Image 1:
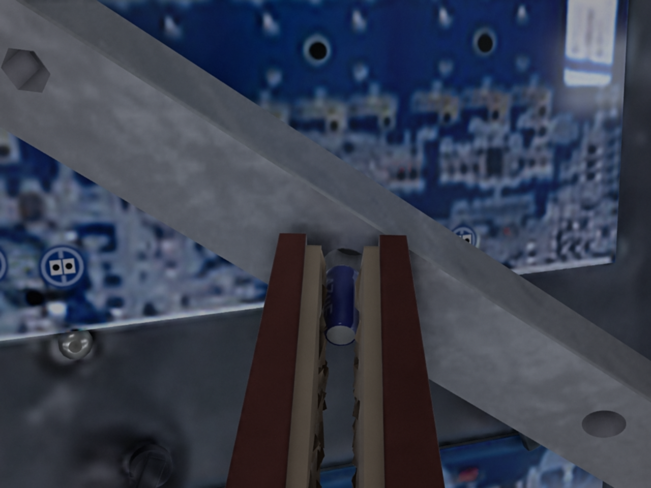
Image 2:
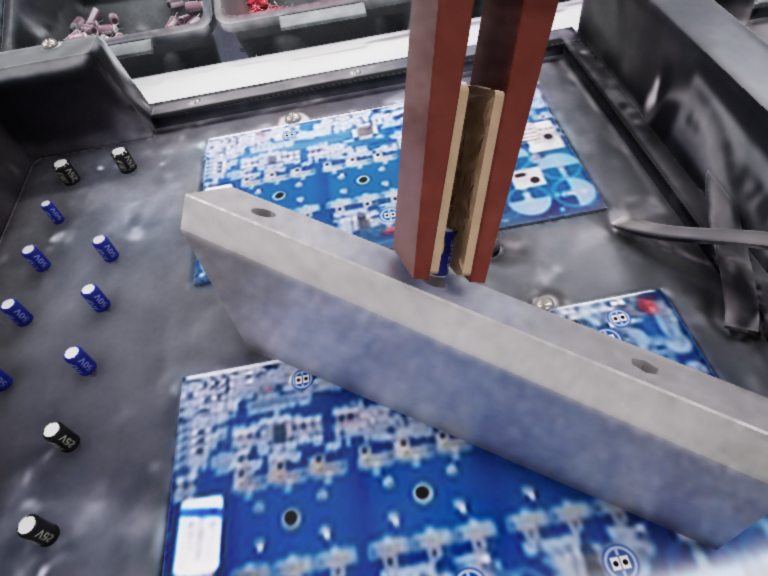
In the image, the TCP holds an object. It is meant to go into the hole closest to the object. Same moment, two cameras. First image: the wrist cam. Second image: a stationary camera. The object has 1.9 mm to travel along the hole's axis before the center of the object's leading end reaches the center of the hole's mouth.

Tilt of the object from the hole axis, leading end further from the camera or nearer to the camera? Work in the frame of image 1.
nearer

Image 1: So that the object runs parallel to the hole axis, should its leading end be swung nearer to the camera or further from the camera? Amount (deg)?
further, 3°

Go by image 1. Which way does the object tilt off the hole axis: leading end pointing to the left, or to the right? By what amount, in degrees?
left, 8°

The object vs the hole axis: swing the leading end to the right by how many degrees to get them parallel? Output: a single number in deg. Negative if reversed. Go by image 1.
8

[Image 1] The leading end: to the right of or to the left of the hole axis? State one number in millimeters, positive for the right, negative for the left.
-0.2
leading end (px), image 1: [342, 275]
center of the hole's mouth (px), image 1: [345, 266]
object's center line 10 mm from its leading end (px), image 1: [340, 329]
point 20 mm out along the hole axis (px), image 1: [323, 372]
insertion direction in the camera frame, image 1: [0.16, -0.62, 0.77]
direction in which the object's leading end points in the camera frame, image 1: [0.04, -0.67, 0.74]
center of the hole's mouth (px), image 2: [434, 281]
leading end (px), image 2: [437, 274]
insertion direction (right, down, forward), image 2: [-0.26, 0.89, 0.37]
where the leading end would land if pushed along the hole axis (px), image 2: [435, 281]
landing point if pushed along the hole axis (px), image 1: [344, 266]
